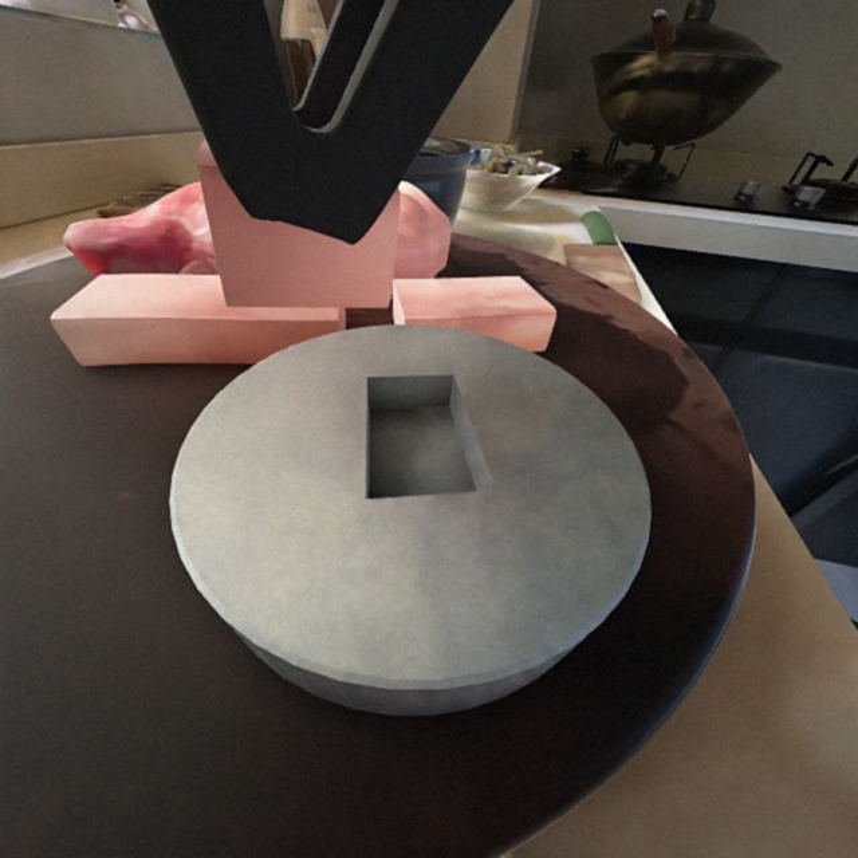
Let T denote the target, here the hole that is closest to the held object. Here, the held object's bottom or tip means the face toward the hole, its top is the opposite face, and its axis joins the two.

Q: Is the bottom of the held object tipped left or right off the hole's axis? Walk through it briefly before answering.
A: Bottom at (300, 270)
10 mm back along its center line: (296, 212)
If it were straight, that would be at (289, 211)
The difference has a component of 6.7 px right
At about 5.88 px/mm, that's 6.7 / 5.88 = 1.1 mm
Its top leans asin(1.1 / 10) = 6° that way, so its bottom points left
So: Left
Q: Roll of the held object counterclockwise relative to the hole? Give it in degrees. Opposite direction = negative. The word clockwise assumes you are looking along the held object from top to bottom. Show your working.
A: Across its bottom, its midline runs from (229, 266) to (362, 272)
Matched to the hole, that would run from (231, 261) to (363, 277)
So it's rolled about 13° counterclockwise
So: +13
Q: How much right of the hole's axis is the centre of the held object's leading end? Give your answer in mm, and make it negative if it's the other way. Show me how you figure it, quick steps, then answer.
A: Bottom at (300, 270), hole at (419, 425)
Gap along the axis ≈ 29.7 mm
Pushed straight in, it lands at (321, 390)
Its miss has a component of 95.6 px left
Scale that way ≈ 4.15 px/mm
Offset = 95.6 / 4.15 = 23.0 mm
So: -23.0
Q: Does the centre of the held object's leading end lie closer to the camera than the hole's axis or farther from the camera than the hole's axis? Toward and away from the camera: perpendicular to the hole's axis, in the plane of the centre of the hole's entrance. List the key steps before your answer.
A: Bottom at (300, 270), hole at (419, 425)
Gap along the axis ≈ 29.7 mm
Pushed straight in, it lands at (321, 390)
Its miss has a component of 39.6 px farther from the camera
Scale that way ≈ 2.62 px/mm
Offset = 39.6 / 2.62 = 15.1 mm
So: Farther
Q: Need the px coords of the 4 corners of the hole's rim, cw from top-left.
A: (363, 377), (456, 374), (495, 489), (365, 499)
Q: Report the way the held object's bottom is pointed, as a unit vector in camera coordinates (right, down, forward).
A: [-0.17, 0.74, 0.65]
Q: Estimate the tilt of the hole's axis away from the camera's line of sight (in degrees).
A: 47
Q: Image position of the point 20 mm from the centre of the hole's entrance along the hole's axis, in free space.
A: (424, 349)
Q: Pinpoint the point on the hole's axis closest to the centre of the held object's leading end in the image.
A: (427, 301)
